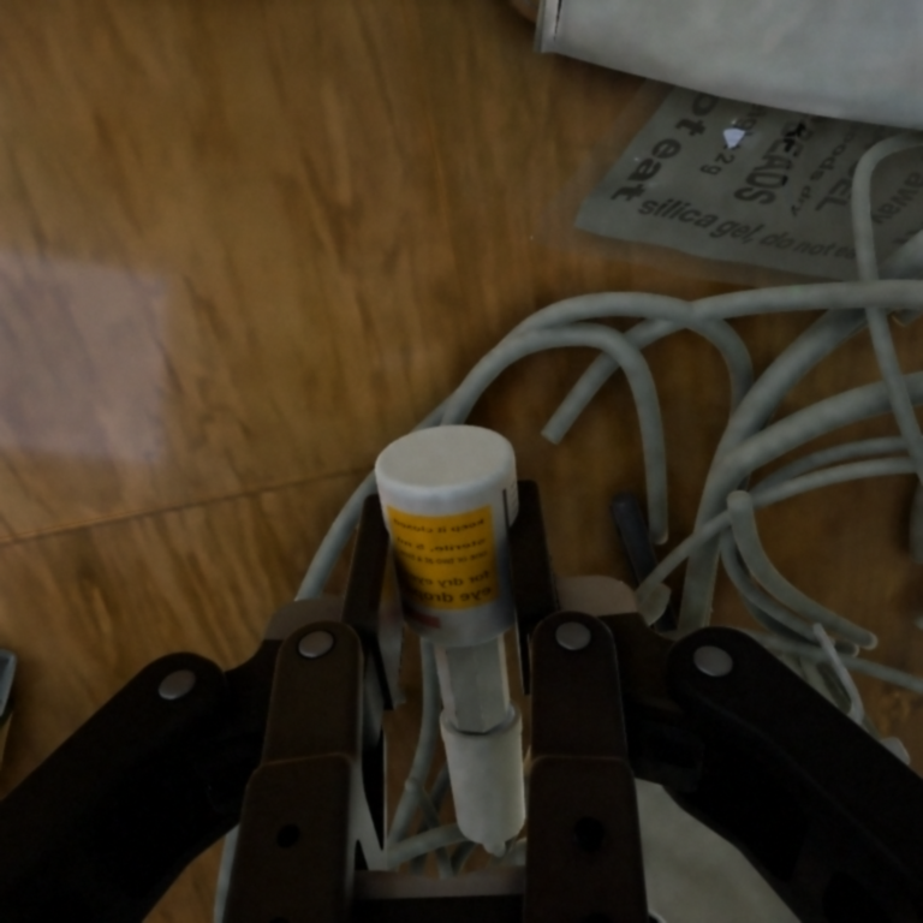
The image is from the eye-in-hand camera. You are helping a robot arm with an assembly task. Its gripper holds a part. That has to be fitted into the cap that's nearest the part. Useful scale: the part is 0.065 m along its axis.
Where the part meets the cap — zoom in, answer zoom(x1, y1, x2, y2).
zoom(240, 400, 680, 840)
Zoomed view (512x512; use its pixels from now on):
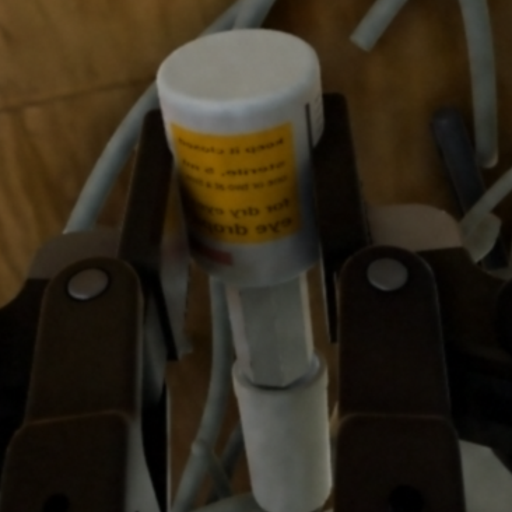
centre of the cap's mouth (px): (279, 365)
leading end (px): (275, 355)
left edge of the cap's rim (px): (239, 370)
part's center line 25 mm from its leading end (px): (262, 257)
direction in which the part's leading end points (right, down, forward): [0.10, 0.87, 0.47]
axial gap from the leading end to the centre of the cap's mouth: 7.4 mm
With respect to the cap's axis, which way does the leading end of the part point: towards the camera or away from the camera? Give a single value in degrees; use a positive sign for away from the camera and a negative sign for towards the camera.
15
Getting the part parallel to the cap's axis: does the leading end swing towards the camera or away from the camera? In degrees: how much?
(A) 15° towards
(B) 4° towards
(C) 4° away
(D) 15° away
A
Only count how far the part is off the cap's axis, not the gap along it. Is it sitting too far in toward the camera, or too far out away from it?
Too far in toward the camera
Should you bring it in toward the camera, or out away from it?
Out away from it
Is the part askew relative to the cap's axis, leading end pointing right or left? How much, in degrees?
1° right
